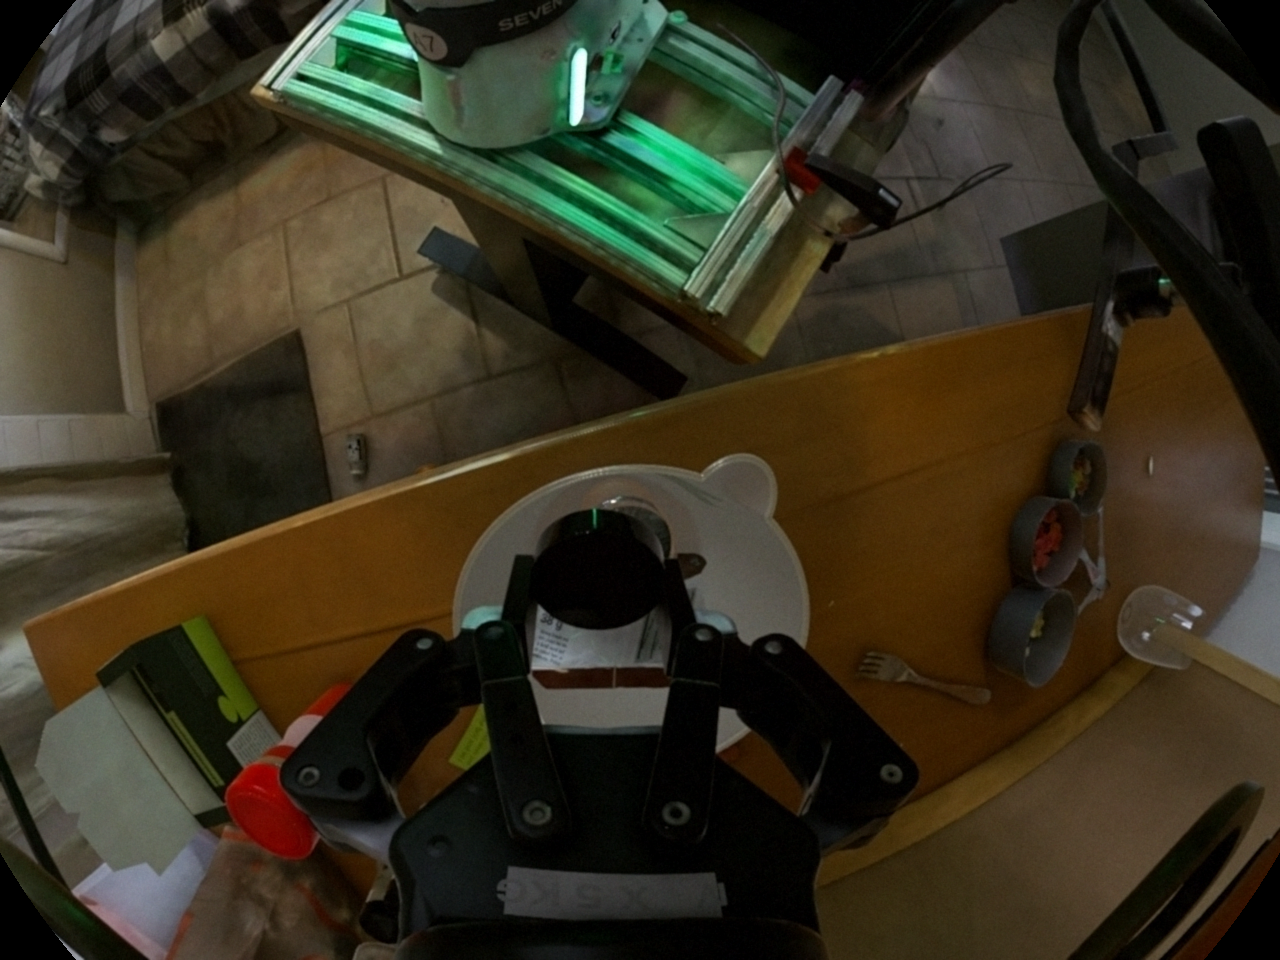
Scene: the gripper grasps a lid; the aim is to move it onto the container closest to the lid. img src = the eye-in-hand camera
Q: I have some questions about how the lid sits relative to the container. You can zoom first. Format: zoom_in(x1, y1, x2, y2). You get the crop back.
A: zoom_in(430, 360, 730, 660)
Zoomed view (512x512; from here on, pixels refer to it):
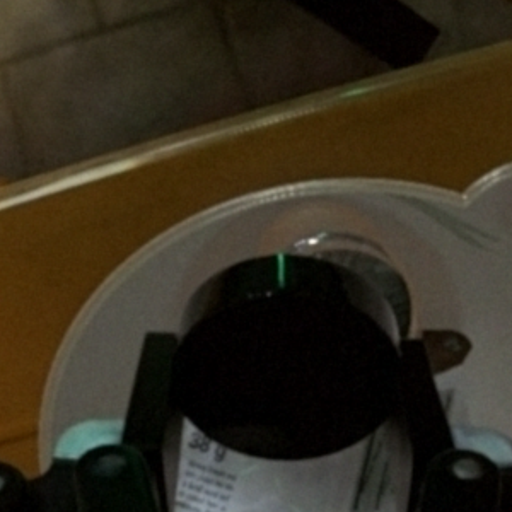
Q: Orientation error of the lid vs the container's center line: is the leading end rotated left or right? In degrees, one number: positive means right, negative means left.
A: +1
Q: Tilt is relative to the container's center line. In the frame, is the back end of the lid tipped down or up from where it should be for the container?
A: down
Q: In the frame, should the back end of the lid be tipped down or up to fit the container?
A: up
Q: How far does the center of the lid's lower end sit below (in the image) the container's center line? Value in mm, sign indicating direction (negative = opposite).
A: -6
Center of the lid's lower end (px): [286, 344]
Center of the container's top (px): [335, 317]
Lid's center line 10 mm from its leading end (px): [286, 377]
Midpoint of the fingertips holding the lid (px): [286, 368]
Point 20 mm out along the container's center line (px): [341, 337]
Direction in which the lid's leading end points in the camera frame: [-0.07, -0.53, 0.85]
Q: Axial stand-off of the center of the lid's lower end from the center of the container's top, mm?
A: Unclear from nearly end-on: about 34 to 57 mm. A side view would settle it.
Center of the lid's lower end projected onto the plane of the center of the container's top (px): [284, 296]
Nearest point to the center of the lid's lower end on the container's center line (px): [350, 369]
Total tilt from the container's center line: 25 degrees
